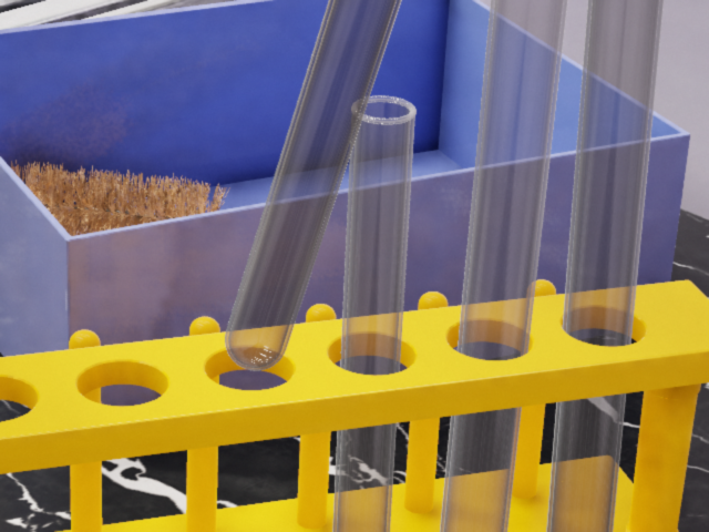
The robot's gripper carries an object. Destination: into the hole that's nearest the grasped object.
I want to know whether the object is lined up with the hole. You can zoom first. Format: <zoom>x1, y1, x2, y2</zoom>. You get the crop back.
<zoom>90, 110, 420, 440</zoom>
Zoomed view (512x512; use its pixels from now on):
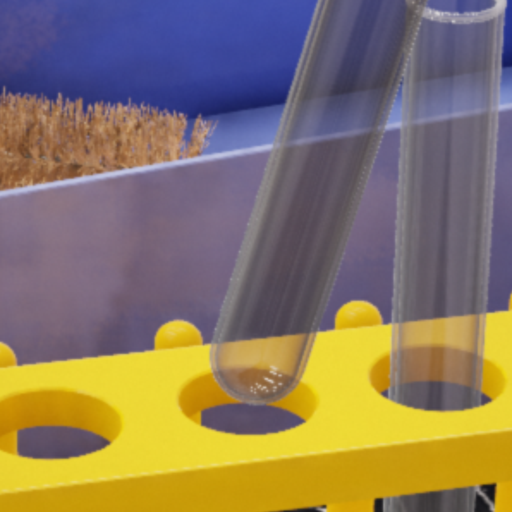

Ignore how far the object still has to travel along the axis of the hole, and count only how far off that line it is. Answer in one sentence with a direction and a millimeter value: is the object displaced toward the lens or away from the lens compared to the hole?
It is displaced 9 mm toward the lens.

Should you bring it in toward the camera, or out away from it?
Out away from it

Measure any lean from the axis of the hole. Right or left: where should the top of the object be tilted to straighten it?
left

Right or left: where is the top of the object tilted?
right

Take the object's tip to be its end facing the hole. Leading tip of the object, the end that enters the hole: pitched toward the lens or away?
Away

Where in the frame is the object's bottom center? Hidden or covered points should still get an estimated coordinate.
(245, 394)

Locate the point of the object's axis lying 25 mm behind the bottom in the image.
(287, 264)

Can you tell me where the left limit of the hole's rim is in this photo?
(178, 397)

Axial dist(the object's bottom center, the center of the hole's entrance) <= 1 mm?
No

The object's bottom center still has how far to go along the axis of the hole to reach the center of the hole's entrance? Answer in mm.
6 mm

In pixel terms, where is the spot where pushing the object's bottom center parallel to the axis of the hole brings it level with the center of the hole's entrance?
(244, 427)
